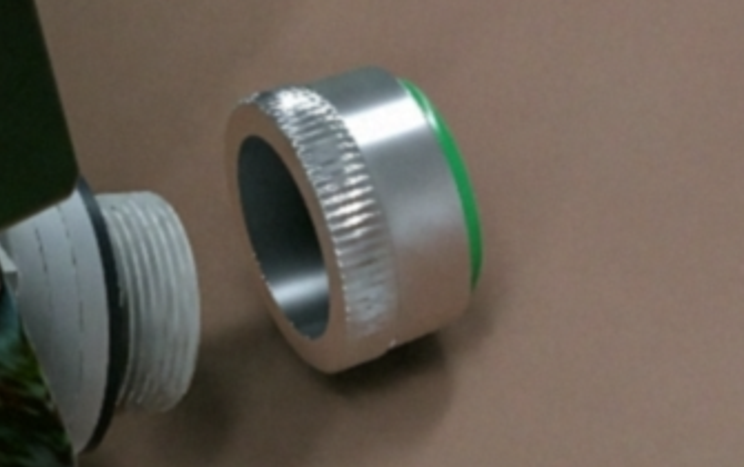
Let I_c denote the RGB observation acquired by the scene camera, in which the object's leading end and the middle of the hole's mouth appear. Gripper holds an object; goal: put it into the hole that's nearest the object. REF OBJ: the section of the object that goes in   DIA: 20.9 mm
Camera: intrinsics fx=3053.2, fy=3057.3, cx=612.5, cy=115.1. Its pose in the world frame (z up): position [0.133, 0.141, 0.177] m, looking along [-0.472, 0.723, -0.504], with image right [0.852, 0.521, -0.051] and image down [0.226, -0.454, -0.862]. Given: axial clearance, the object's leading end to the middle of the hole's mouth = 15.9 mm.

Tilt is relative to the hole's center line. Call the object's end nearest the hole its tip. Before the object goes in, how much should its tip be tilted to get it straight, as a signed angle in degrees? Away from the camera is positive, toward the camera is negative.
-8°
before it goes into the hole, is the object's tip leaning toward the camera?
no
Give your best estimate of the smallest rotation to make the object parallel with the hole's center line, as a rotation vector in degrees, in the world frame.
[13, -7, 1]
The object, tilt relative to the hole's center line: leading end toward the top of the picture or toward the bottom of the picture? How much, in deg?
Down, 13 degrees
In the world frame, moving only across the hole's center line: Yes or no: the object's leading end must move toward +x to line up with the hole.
No
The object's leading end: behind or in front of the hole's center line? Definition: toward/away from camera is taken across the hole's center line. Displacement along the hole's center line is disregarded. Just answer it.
In front
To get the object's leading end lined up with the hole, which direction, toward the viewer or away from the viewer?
Away
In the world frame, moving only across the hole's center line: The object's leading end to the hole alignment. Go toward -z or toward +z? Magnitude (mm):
-z, 2.1 mm
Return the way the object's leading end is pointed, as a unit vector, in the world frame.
[0.47, 0.84, -0.26]
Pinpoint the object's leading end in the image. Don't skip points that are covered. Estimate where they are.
(157, 301)
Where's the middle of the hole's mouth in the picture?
(282, 237)
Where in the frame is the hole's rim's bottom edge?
(317, 340)
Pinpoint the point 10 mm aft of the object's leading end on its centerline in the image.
(57, 310)
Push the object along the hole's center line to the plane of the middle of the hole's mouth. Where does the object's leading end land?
(308, 249)
